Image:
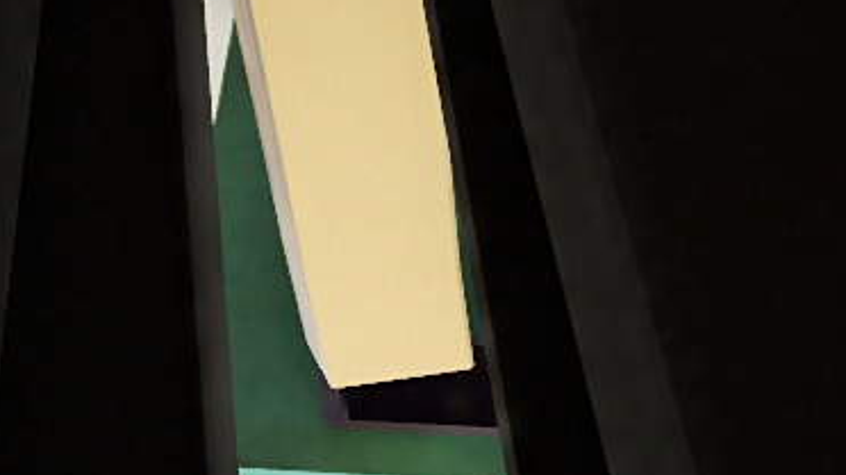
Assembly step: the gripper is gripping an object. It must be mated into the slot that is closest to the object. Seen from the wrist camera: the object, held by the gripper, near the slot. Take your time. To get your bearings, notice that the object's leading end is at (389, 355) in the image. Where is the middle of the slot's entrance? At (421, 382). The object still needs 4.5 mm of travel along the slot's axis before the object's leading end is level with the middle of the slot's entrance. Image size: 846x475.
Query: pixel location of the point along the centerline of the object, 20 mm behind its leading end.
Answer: (362, 218)
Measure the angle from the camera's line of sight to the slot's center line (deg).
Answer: 30
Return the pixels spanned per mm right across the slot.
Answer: 14.1
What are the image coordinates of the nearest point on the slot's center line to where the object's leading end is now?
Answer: (416, 350)
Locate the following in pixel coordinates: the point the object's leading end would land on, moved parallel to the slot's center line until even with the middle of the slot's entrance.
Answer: (395, 387)
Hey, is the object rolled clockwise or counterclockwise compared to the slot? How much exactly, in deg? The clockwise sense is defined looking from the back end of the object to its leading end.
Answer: 12° counterclockwise
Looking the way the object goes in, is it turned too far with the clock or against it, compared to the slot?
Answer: Against it
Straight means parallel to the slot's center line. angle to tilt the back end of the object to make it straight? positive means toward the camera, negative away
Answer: -6°
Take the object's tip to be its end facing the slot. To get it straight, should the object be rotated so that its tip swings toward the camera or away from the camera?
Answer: Toward the camera
